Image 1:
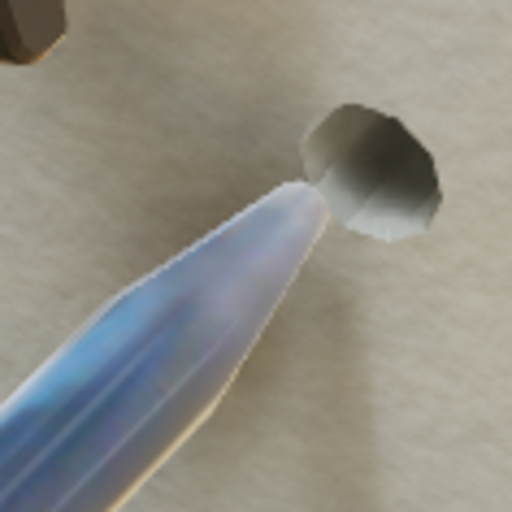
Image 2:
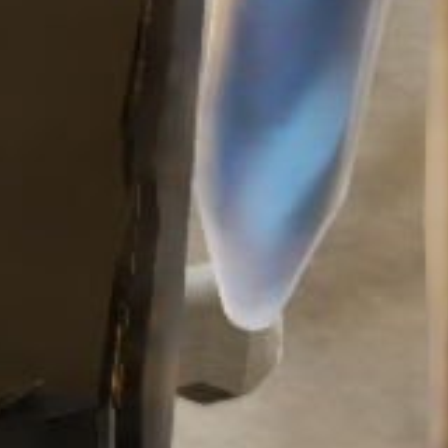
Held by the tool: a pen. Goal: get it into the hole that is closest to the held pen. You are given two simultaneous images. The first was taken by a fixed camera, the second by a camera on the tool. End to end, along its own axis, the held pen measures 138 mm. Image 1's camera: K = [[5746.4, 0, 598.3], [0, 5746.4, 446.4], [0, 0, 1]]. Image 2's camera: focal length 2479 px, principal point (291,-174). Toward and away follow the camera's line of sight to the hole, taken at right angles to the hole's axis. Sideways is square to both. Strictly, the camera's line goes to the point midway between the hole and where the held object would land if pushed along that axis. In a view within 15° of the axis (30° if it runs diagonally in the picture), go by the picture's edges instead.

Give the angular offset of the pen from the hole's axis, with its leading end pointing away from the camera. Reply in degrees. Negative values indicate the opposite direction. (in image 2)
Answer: 0
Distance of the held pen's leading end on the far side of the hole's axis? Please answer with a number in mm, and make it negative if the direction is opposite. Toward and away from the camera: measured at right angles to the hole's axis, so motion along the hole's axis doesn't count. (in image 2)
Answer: 0
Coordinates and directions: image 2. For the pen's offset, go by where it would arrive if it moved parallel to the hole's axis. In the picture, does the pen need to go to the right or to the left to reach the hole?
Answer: It needs to go to the left.
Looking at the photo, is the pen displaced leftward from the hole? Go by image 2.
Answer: No
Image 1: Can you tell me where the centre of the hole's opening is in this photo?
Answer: (370,172)
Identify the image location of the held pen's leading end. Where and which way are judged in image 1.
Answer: (304,205)
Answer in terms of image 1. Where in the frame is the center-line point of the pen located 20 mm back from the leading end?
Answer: (159,360)
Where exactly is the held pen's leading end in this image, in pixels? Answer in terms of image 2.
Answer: (252,304)
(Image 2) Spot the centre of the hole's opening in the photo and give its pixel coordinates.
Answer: (207,332)
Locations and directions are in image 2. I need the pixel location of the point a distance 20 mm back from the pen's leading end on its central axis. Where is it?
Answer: (266,165)
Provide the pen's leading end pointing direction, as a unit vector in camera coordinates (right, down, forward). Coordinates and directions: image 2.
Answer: [-0.06, 0.59, 0.80]
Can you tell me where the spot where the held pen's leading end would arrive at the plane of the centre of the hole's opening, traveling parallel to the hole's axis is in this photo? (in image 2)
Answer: (249,331)
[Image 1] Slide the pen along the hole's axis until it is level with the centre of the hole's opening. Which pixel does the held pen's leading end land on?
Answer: (334,173)
